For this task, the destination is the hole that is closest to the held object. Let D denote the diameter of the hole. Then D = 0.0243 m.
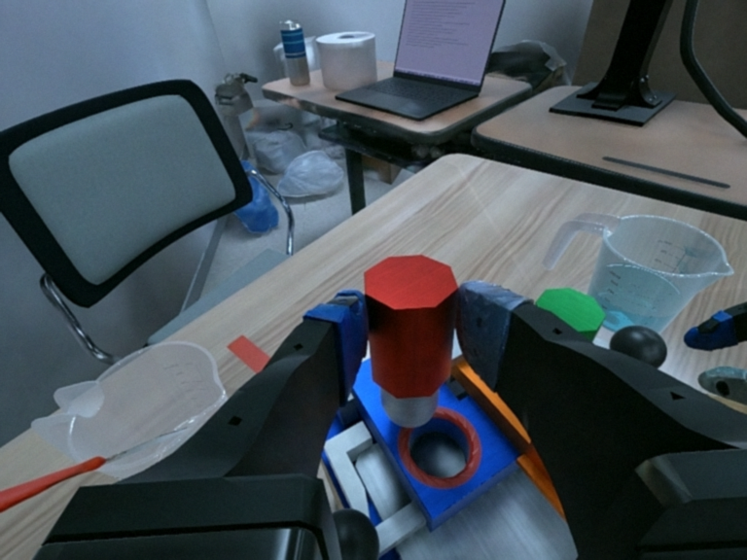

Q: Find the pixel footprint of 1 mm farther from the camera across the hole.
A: 2.5
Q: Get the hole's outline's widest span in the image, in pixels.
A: 68
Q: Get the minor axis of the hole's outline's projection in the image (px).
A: 61
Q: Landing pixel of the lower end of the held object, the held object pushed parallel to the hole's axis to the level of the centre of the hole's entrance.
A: (409, 417)
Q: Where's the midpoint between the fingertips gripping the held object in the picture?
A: (407, 289)
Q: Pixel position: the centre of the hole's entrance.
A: (438, 444)
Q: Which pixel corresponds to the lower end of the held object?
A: (409, 405)
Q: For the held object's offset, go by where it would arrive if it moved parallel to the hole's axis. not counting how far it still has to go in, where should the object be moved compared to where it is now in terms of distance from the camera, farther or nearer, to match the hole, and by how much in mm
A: nearer, 9.9 mm
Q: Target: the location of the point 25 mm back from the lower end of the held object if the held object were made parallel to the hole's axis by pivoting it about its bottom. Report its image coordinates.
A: (409, 369)
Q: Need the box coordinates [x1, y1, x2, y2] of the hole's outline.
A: [406, 414, 471, 478]
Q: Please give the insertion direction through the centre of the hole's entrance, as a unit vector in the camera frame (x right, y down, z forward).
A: [0.07, 0.75, 0.66]
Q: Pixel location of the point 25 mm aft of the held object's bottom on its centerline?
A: (409, 363)
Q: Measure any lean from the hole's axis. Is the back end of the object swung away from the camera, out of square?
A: Yes
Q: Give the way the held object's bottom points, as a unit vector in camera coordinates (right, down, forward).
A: [0.06, 0.81, 0.58]
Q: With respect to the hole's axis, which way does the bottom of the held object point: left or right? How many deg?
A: 0°
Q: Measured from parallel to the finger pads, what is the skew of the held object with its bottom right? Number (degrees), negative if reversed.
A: 0
